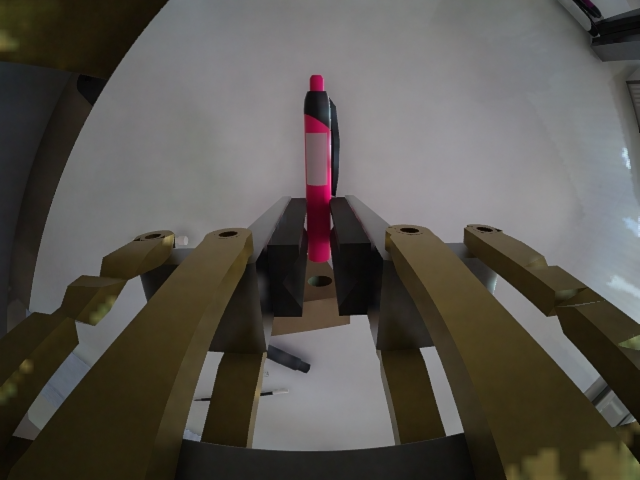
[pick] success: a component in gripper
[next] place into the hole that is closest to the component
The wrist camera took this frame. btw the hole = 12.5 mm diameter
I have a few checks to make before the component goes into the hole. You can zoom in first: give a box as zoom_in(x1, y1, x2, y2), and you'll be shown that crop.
zoom_in(250, 150, 420, 320)
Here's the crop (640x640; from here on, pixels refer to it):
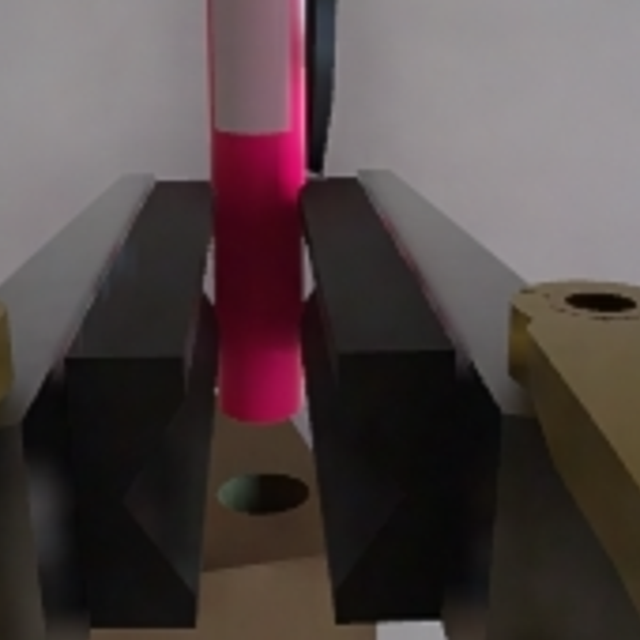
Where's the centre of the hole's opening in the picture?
(263, 493)
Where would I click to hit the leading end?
(260, 402)
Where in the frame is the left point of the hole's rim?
(217, 494)
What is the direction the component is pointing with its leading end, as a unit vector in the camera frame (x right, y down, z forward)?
[0.01, 0.90, 0.43]
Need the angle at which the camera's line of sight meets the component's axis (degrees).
61 degrees
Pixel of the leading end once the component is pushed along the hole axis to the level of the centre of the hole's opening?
(264, 498)
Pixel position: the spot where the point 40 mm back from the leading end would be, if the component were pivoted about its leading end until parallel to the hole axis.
(250, 90)
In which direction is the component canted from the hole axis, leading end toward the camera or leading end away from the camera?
Away
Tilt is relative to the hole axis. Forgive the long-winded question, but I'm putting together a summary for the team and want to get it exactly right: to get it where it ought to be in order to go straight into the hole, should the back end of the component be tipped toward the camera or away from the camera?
Away
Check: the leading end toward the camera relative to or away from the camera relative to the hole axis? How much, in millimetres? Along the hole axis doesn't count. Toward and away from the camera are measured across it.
Toward, 2 mm
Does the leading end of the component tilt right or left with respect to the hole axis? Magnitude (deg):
Left, 1 degree
